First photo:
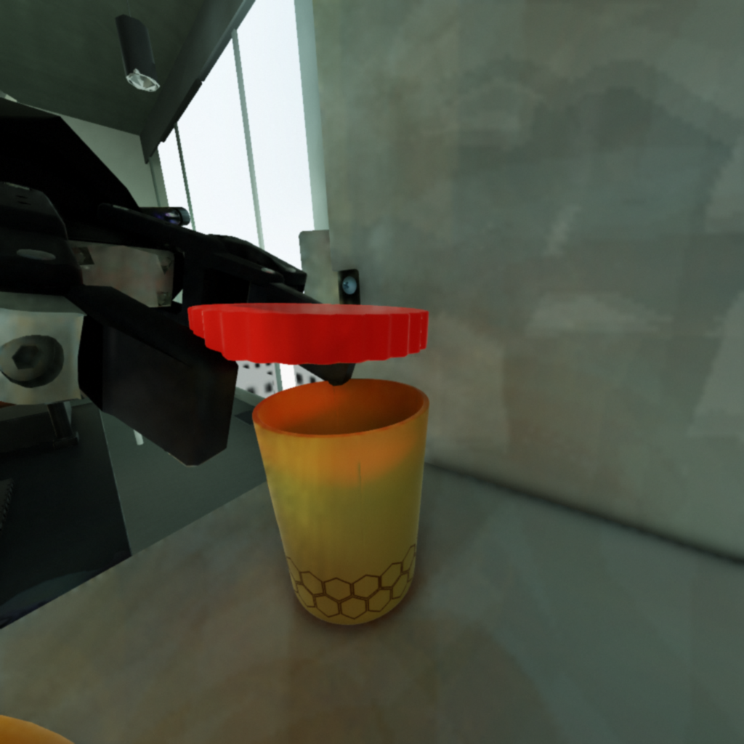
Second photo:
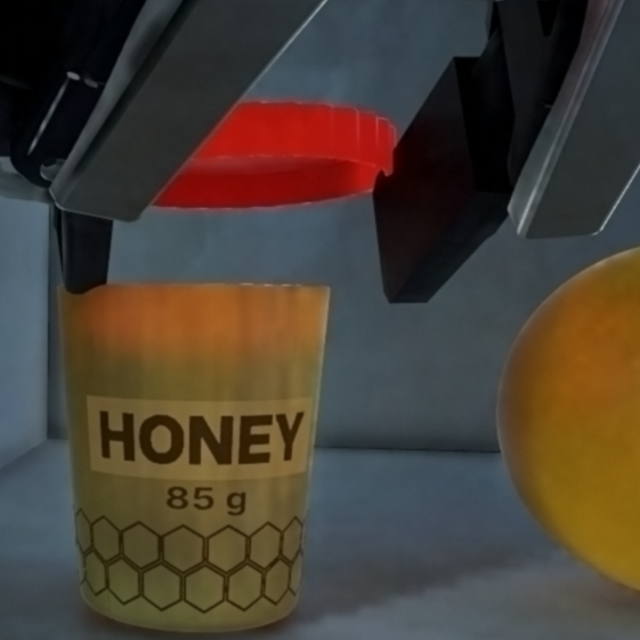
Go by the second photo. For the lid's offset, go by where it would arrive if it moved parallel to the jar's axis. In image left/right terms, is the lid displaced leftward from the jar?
No
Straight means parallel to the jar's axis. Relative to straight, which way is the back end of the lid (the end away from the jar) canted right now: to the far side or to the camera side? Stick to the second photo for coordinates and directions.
Far side
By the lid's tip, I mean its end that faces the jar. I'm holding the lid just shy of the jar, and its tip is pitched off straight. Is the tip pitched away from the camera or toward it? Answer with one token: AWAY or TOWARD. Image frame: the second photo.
TOWARD
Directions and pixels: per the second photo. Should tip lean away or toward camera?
away
